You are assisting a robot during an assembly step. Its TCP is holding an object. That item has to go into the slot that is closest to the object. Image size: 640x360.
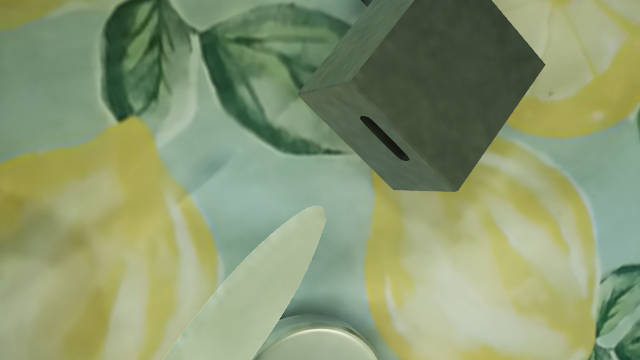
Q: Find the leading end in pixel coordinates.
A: (321, 207)

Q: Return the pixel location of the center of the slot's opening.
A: (384, 138)

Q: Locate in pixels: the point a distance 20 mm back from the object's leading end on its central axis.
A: (259, 290)

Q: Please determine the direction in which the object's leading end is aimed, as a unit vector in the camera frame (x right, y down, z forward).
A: [0.53, -0.69, 0.48]

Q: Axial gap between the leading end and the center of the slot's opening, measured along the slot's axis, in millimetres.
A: 19.5 mm

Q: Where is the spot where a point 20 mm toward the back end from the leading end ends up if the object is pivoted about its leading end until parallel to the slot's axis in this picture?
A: (255, 294)

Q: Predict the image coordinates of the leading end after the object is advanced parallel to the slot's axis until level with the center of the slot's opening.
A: (380, 129)

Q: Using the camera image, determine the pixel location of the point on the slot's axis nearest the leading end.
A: (327, 216)

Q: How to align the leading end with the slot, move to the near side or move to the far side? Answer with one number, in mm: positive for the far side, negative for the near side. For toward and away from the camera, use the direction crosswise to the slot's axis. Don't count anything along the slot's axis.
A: 2.3

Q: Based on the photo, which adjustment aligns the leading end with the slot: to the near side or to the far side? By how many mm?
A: far side, 2.3 mm

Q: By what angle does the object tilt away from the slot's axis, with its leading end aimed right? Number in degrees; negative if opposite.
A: 0

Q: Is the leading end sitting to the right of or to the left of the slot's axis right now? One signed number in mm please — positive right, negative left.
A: -1.8

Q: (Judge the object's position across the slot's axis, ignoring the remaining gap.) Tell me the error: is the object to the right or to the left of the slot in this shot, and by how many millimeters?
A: To the left, 1.8 millimeters

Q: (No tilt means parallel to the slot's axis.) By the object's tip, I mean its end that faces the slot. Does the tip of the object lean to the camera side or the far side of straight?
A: It leans to the far side, by 12°.

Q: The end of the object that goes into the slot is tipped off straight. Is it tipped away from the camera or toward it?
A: away
